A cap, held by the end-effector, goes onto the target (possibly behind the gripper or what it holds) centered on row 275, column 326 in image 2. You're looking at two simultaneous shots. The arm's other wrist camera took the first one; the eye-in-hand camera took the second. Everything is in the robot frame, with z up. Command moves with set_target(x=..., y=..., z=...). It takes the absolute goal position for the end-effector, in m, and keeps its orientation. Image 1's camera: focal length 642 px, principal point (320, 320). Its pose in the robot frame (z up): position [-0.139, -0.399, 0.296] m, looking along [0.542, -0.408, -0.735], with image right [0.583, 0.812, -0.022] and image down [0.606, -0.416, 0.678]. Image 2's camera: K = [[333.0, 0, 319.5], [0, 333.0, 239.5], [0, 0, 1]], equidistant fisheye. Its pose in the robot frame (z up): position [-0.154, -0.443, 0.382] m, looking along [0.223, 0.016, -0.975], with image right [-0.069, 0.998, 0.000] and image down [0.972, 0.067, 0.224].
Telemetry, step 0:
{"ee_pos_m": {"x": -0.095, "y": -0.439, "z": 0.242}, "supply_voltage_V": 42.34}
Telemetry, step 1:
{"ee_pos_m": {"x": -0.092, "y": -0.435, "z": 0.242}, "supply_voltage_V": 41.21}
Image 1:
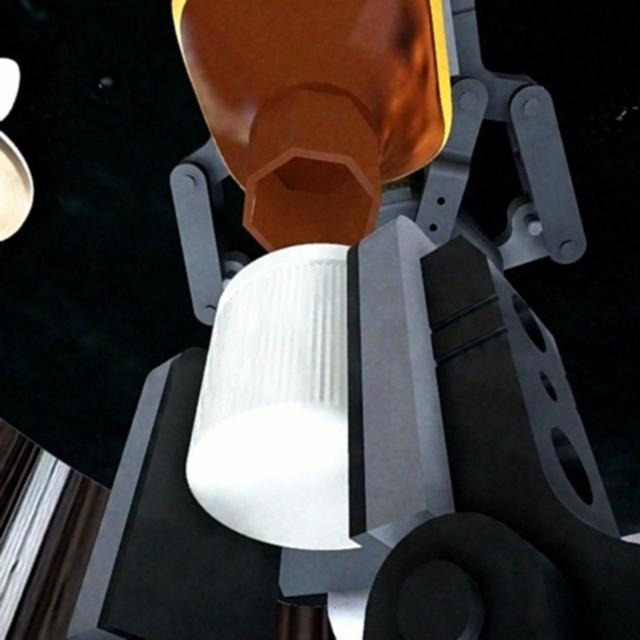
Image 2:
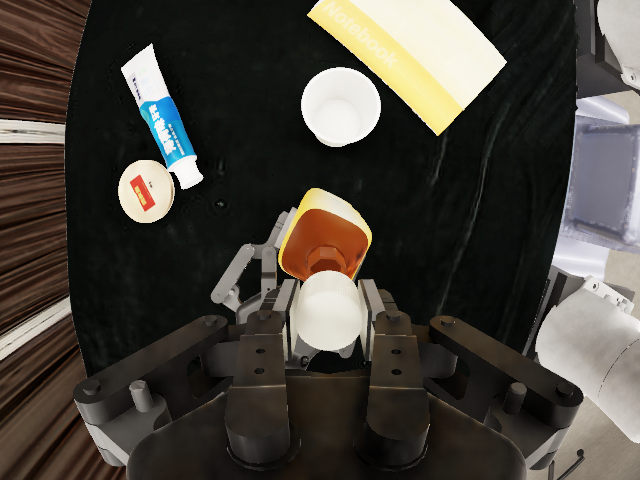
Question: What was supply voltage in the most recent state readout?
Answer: 41.21 V
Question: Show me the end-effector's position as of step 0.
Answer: {"x": -0.095, "y": -0.439, "z": 0.242}
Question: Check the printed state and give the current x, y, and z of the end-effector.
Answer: {"x": -0.092, "y": -0.435, "z": 0.242}
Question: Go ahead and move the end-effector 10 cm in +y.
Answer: set_target(x=-0.092, y=-0.335, z=0.242)
